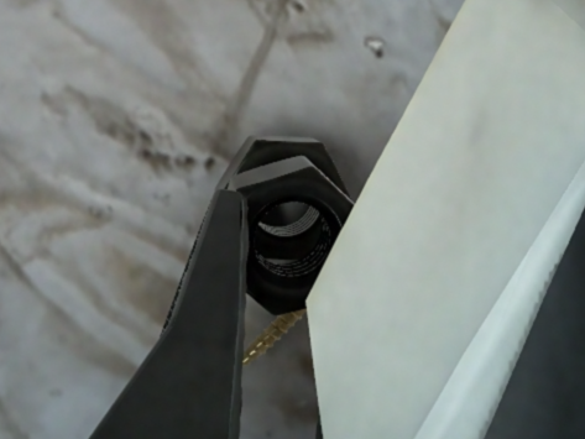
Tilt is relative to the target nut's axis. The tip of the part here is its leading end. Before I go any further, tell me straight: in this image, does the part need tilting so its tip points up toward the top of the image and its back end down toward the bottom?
No
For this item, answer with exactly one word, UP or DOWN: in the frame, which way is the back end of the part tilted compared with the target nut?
DOWN
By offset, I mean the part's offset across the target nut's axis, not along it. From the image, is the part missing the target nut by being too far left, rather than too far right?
Yes
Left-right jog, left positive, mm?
-2.1 mm
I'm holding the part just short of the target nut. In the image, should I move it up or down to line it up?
up
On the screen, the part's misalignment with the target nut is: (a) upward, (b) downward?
(b) downward
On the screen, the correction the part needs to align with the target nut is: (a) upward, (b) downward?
(a) upward
